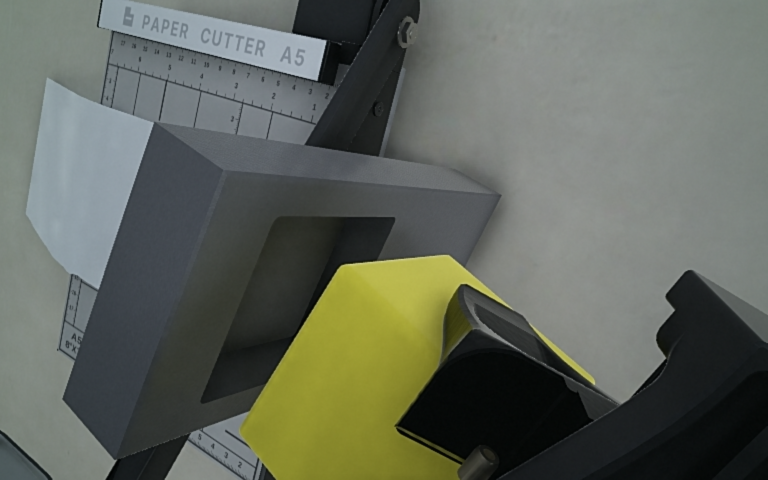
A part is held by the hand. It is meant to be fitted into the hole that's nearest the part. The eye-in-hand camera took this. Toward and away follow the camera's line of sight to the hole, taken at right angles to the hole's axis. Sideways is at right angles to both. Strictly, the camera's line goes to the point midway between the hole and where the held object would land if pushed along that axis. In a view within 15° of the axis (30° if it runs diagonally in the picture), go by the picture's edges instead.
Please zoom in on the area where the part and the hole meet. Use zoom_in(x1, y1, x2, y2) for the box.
zoom_in(20, 70, 430, 480)
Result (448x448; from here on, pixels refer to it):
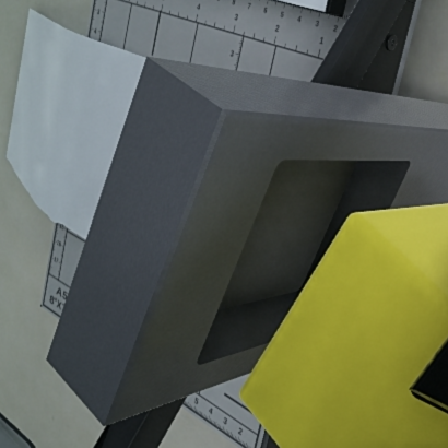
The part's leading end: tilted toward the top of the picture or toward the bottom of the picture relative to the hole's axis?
Up
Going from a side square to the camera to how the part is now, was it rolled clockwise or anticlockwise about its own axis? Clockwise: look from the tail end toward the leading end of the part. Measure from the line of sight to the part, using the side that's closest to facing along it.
Anticlockwise
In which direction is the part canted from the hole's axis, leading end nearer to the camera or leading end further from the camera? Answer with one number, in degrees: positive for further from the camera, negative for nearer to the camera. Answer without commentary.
-4
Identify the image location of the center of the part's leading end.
(359, 288)
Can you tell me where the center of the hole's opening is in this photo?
(313, 254)
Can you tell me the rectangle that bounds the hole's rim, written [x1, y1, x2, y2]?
[194, 159, 412, 366]
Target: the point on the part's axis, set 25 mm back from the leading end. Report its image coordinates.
(422, 352)
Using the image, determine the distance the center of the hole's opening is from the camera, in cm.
20.2 cm
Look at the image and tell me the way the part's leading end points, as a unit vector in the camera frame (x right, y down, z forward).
[-0.69, -0.61, 0.40]
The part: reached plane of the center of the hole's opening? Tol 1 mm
No
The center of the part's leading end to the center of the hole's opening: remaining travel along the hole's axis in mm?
18 mm
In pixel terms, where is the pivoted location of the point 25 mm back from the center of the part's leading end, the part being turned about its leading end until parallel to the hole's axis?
(428, 342)
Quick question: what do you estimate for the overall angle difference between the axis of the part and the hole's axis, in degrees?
8°
